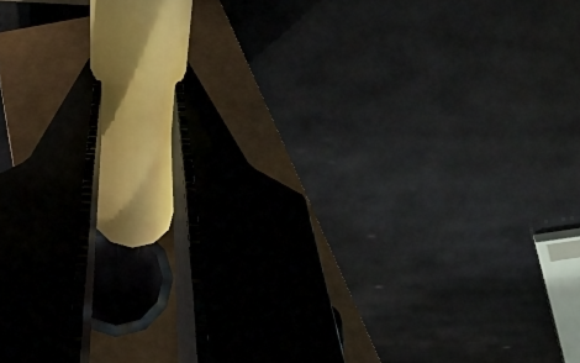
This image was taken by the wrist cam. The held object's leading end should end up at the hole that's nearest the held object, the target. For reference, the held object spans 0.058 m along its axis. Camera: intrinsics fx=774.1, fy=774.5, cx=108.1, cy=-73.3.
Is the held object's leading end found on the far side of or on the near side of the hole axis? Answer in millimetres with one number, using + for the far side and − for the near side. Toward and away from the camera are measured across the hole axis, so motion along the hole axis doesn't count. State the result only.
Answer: 3.0
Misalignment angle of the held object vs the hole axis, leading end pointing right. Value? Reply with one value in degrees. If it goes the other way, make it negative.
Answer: 1
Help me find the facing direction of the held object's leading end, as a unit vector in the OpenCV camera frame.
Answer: [-0.01, 0.83, 0.56]
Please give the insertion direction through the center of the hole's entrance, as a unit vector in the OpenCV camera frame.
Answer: [-0.01, 0.72, 0.70]
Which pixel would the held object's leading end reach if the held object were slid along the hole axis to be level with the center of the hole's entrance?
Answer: (129, 261)
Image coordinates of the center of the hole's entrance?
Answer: (117, 276)
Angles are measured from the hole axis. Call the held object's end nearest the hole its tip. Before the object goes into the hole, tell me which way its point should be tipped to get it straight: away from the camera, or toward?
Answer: Away
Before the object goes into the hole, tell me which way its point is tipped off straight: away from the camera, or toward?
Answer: Toward
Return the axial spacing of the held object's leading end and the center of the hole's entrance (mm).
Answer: 20.9
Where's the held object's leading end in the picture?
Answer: (132, 210)
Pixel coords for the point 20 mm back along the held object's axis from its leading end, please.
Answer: (135, 130)
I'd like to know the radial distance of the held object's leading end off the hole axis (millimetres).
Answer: 3.6
